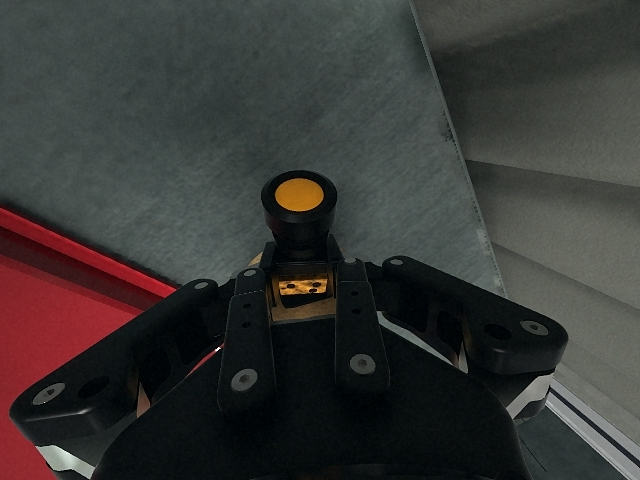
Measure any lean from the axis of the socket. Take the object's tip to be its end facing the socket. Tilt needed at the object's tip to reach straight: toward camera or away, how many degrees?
Toward, 13°
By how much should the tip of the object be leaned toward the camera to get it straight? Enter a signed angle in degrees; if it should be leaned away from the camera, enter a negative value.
13°
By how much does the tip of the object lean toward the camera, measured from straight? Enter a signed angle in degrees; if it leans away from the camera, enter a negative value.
-13°
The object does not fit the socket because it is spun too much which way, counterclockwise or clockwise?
clockwise
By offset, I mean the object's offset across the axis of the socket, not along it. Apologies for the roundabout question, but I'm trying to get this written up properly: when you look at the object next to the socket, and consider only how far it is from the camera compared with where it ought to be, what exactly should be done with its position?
Move it farther from the camera
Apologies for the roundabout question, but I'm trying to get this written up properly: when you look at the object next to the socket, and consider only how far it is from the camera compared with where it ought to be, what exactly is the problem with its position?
It's too close to the camera
